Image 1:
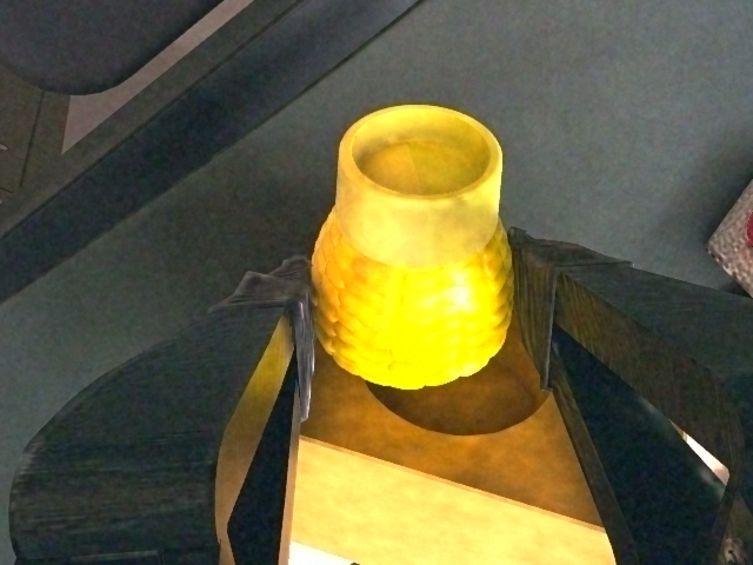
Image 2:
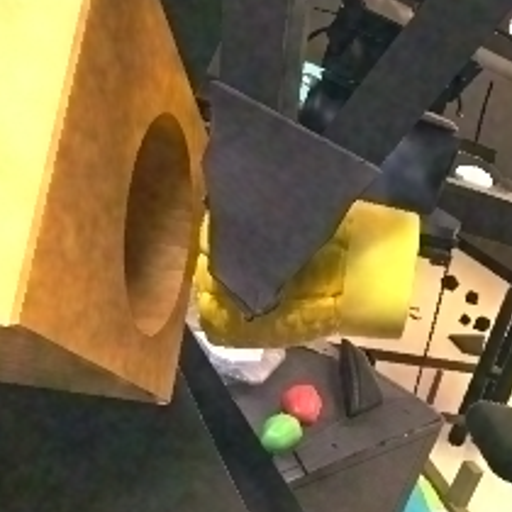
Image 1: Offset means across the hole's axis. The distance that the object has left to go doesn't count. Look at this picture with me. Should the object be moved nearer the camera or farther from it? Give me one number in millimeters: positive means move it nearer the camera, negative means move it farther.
+1.0 mm

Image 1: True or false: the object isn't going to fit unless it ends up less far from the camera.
True

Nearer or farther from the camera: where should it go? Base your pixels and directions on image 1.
nearer

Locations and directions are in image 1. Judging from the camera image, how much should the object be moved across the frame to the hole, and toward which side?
10.1 mm toward the right
